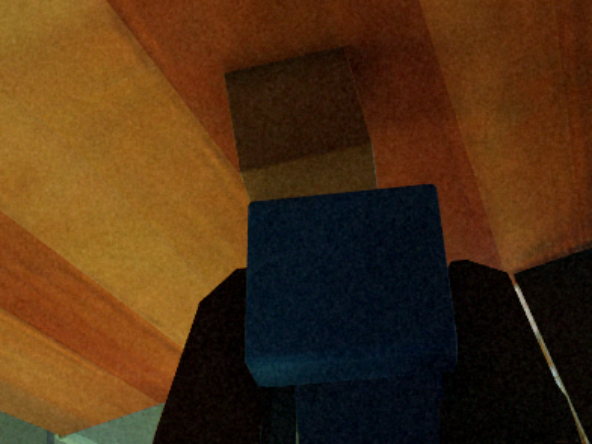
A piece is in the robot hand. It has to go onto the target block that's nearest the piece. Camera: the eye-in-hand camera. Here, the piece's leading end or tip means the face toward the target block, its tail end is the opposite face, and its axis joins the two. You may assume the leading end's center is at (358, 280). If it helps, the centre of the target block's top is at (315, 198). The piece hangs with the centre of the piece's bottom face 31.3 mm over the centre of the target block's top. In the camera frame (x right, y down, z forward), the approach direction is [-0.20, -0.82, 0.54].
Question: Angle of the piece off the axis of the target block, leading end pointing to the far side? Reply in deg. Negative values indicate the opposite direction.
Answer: -1

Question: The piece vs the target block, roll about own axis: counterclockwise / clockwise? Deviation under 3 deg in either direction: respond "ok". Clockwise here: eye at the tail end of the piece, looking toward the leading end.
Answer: ok

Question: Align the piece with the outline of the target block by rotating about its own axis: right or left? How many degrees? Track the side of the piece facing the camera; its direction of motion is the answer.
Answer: 0 deg

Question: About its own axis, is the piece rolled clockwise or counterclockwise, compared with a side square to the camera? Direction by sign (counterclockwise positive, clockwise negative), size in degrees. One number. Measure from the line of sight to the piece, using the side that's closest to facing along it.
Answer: 3

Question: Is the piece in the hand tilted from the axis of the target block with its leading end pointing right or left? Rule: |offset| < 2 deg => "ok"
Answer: right

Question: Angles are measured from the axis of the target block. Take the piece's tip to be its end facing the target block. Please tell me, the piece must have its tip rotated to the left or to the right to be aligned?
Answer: To the left.

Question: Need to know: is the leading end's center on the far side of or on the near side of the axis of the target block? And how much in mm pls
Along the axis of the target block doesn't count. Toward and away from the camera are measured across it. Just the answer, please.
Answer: 14.0 mm to the near side
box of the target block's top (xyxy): [237, 141, 383, 247]
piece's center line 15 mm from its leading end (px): (362, 354)
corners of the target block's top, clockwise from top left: (237, 172), (374, 141), (383, 220), (264, 247)
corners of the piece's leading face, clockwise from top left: (247, 198), (436, 179), (437, 339), (303, 351)
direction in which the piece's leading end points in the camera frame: [-0.05, -0.85, 0.53]
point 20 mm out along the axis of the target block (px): (332, 272)
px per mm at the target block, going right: 4.4
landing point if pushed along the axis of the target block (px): (327, 155)
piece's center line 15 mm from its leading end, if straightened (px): (375, 351)
